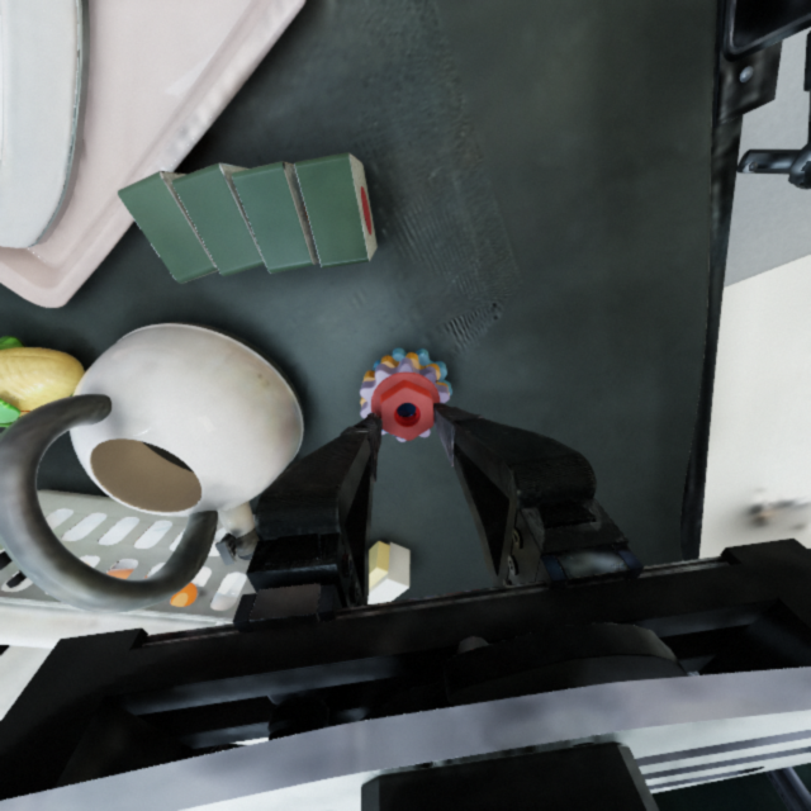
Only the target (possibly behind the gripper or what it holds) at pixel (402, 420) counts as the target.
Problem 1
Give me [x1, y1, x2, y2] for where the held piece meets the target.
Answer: [340, 320, 480, 460]
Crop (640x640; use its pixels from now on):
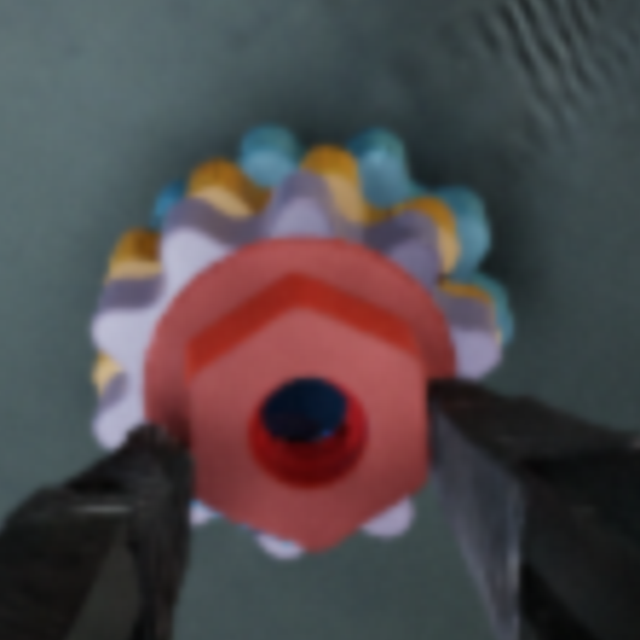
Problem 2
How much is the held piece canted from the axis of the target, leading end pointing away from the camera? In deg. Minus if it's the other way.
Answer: 11
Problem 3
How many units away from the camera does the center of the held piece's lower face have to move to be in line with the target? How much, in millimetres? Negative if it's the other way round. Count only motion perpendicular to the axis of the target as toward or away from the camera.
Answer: 14
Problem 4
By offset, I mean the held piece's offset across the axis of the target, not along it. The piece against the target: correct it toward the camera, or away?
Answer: away
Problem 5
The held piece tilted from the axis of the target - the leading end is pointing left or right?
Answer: left
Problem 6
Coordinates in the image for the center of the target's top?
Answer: (286, 457)
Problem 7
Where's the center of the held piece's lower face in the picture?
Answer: (300, 386)
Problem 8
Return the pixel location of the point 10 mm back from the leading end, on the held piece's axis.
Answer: (307, 422)
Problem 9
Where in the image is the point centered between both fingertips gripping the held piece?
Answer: (305, 428)
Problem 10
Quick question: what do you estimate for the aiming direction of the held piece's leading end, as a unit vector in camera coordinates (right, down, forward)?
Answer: [-0.07, -0.38, 0.92]
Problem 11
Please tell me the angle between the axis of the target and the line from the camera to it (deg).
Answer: 36°
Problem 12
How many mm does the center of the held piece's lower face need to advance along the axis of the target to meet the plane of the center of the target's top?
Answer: 6 mm
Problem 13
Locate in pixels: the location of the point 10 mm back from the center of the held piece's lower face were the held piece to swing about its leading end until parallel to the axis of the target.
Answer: (298, 438)
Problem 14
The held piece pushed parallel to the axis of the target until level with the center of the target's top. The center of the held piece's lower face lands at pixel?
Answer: (301, 358)
